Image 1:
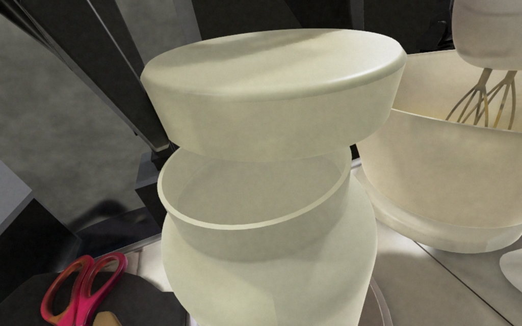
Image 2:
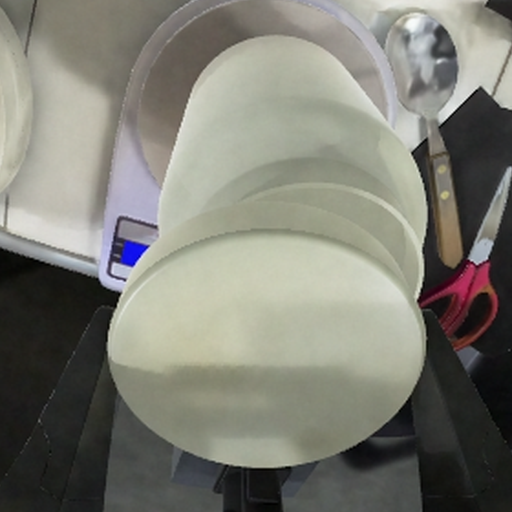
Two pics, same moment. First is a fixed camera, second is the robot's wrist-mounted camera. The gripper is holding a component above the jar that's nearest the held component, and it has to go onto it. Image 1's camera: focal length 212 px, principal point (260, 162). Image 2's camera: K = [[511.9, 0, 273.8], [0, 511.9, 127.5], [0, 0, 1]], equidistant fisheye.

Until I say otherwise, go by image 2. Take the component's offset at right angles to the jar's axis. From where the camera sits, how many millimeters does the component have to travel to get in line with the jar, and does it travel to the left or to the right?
13 mm, to the right

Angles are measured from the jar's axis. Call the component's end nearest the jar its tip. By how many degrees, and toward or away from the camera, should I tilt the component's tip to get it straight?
5 degrees, toward the camera.
